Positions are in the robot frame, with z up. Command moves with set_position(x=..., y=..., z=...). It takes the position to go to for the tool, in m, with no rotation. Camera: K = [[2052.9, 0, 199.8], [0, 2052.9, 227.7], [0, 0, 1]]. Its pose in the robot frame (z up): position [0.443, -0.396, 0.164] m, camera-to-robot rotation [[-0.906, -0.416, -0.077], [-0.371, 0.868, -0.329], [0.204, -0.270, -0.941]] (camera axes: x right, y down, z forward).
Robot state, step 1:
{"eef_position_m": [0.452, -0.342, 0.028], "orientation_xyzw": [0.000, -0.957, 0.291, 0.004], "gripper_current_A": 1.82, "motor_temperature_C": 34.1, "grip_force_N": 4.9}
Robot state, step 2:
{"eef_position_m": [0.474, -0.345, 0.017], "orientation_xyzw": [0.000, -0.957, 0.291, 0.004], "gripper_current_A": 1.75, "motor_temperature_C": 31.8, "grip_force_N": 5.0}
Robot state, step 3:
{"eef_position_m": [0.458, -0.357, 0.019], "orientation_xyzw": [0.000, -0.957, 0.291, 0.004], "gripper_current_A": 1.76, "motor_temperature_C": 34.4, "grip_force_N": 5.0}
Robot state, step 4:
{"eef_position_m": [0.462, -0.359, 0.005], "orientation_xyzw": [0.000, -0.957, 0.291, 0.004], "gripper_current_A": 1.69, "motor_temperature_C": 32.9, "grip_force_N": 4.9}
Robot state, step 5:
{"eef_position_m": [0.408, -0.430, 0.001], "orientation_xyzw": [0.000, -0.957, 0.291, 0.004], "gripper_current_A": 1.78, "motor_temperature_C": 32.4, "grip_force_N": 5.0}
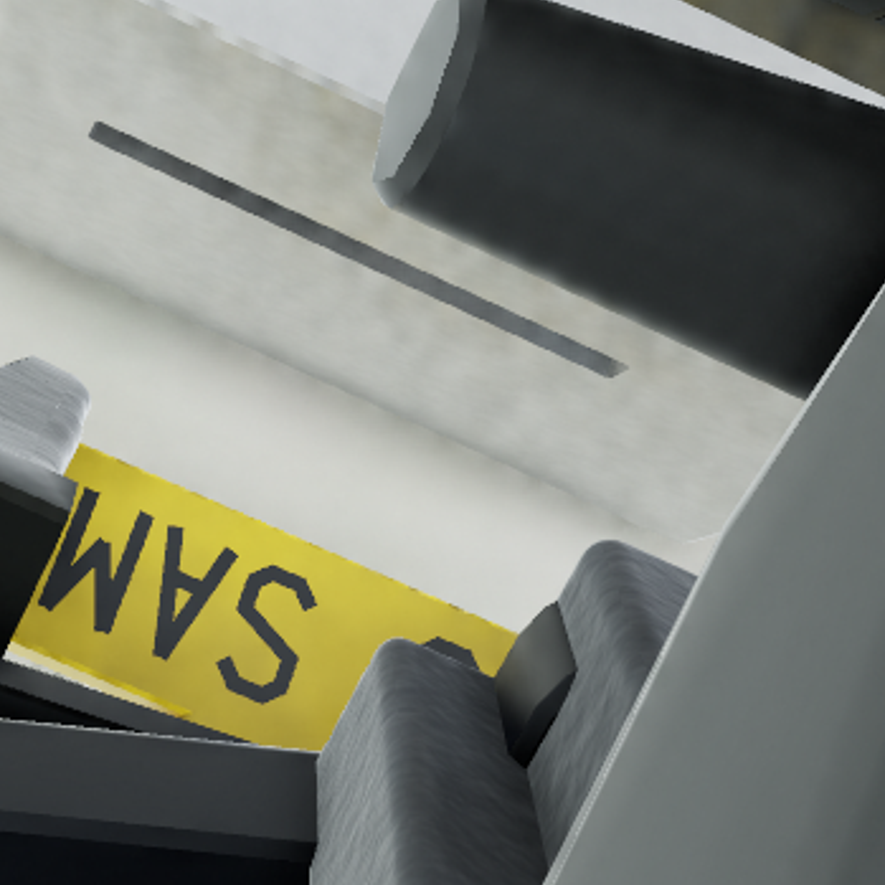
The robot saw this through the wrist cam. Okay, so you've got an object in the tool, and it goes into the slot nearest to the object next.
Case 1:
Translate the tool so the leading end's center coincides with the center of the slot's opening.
set_position(x=0.415, y=-0.456, z=-0.001)
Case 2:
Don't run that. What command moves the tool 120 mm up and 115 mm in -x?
set_position(x=0.293, y=-0.430, z=0.121)
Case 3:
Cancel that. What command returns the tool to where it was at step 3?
set_position(x=0.458, y=-0.357, z=0.019)
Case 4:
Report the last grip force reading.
5.0 N
